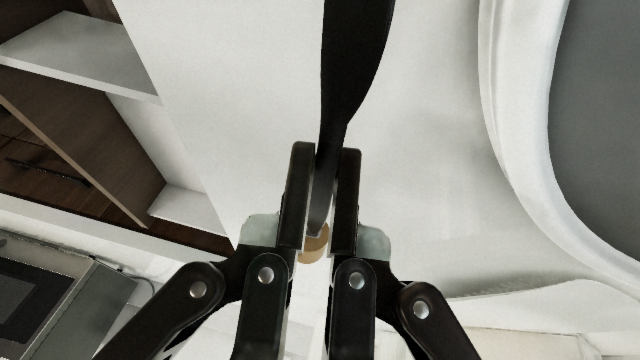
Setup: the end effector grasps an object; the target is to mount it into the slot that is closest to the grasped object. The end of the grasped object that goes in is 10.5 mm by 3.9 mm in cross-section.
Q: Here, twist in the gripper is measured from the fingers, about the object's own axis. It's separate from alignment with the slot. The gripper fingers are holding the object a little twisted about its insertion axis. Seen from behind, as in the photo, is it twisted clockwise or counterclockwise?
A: Clockwise
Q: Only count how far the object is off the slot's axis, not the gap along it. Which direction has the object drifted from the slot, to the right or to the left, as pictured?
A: It has drifted to the right.
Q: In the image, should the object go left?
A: Yes
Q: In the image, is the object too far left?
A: No
